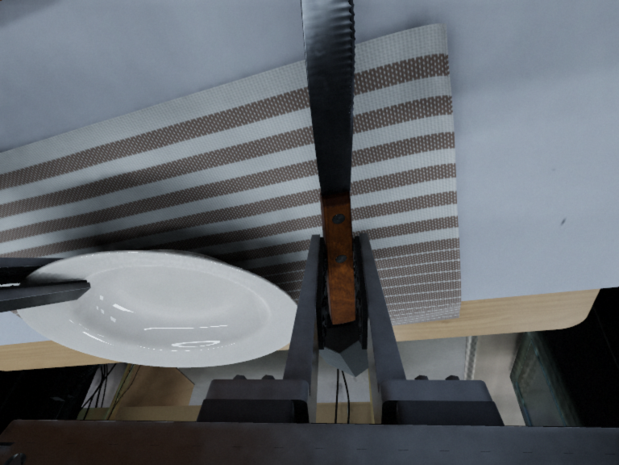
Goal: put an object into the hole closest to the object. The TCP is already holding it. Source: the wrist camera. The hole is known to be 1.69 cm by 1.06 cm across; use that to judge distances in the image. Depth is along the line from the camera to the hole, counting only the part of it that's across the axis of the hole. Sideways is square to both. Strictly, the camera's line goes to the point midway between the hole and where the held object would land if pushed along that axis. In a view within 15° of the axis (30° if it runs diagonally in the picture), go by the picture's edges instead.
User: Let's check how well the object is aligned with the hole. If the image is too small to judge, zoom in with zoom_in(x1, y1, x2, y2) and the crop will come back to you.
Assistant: zoom_in(260, 240, 380, 360)
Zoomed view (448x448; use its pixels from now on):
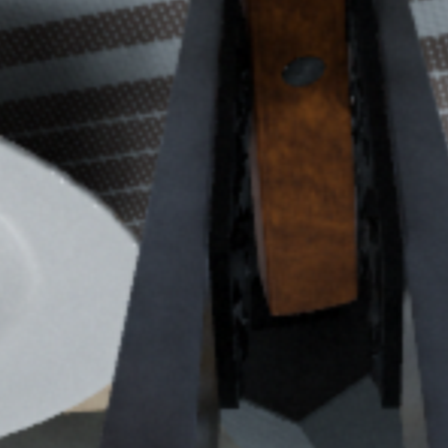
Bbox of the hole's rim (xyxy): [250, 264, 345, 330]
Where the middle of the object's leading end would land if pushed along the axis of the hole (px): (320, 303)
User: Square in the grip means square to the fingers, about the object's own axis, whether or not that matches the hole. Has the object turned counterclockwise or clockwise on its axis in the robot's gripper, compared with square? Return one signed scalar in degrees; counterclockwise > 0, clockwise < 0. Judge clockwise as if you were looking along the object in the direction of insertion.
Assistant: +12.3
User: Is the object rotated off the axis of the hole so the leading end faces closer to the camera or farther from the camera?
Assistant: Farther
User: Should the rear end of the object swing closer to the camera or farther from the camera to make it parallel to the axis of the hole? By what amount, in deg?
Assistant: Farther, 7.3°
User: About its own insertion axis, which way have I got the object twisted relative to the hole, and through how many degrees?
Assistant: Counterclockwise, through 13.4 degrees.
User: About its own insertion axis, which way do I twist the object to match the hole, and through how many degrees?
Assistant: Clockwise, through 13.4 degrees.
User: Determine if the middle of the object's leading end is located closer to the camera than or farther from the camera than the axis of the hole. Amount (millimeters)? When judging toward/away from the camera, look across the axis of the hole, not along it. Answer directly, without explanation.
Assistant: Closer, 3.4 mm
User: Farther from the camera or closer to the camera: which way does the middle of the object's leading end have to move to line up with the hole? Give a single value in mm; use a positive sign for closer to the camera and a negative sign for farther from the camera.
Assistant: -3.4
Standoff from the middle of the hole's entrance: 5.0 mm
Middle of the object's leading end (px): (311, 287)
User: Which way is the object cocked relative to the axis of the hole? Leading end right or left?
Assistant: Left
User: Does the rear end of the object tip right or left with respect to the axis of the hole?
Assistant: Right
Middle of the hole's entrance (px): (298, 296)
